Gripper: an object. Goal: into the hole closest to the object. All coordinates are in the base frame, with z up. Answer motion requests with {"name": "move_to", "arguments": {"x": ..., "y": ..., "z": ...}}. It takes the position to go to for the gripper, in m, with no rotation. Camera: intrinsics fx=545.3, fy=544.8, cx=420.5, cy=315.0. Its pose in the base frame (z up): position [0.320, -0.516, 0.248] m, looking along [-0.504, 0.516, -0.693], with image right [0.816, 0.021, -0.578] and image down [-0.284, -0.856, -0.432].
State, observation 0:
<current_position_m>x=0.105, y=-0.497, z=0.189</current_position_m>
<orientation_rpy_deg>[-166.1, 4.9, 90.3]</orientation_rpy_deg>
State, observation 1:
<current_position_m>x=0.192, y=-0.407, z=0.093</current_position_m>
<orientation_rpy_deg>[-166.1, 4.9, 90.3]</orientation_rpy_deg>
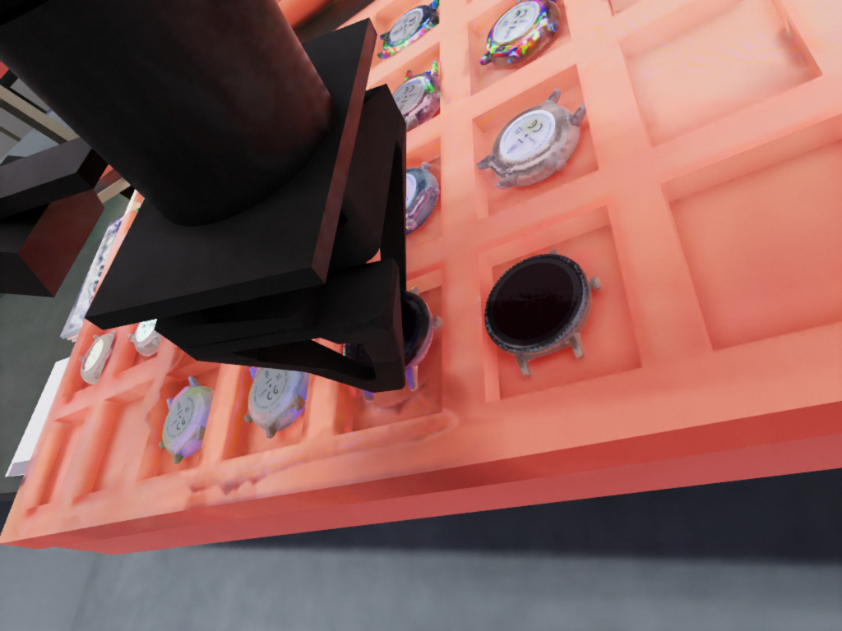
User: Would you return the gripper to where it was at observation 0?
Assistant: {"name": "move_to", "arguments": {"x": 0.105, "y": -0.497, "z": 0.189}}

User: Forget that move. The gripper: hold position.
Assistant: {"name": "move_to", "arguments": {"x": 0.192, "y": -0.407, "z": 0.093}}

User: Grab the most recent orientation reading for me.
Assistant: [-166.1, 4.9, 90.3]

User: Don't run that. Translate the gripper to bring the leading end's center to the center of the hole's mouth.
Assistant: {"name": "move_to", "arguments": {"x": 0.185, "y": -0.407, "z": 0.090}}
